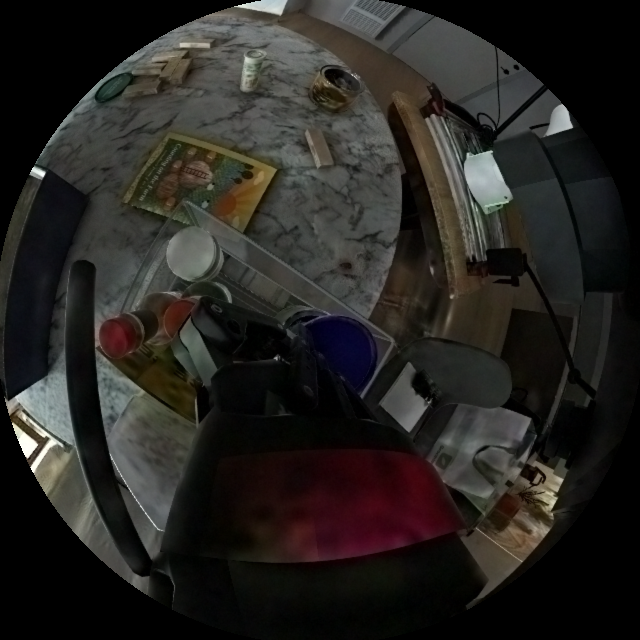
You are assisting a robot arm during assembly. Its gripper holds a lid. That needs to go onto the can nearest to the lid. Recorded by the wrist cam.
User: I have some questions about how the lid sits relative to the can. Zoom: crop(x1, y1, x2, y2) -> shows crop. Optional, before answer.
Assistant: crop(190, 210, 400, 420)
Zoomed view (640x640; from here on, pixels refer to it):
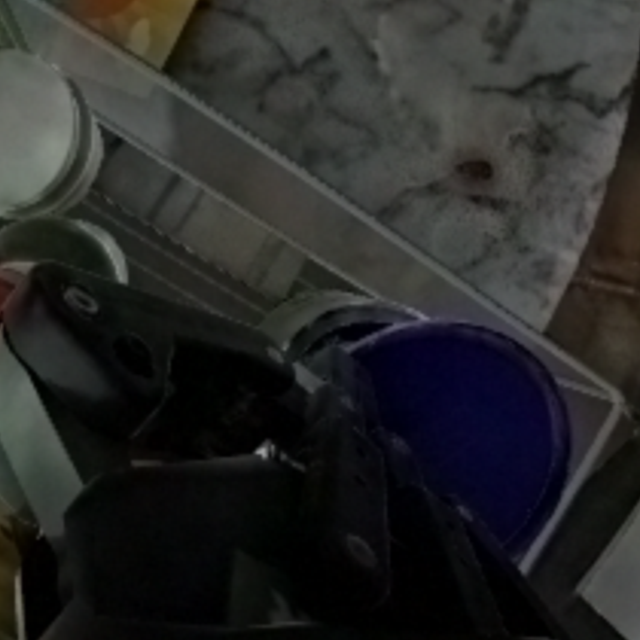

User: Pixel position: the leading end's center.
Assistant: x=425, y=462

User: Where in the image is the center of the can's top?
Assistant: x=369, y=412

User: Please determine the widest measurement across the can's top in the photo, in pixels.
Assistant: 221 px

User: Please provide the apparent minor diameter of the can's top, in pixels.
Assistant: 201 px

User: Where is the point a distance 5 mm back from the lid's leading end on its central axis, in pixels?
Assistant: x=430, y=469

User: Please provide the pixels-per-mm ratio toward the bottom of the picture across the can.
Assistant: 2.5

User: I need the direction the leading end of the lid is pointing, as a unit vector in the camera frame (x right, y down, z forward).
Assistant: [-0.24, -0.25, 0.94]

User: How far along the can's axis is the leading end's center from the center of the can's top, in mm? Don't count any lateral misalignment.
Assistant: Can't tell exactly at this size: about 53 to 80 mm. A closer look would settle it.

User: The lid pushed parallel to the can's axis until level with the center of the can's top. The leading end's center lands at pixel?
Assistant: x=350, y=405

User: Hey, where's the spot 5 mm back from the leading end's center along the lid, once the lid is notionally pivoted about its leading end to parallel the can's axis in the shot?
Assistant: x=432, y=467

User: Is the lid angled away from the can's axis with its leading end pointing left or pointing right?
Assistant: right

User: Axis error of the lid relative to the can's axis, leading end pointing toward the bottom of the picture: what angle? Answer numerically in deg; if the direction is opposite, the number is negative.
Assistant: -6

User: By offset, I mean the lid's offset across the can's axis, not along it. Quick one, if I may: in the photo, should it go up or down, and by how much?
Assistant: Down, 3 mm
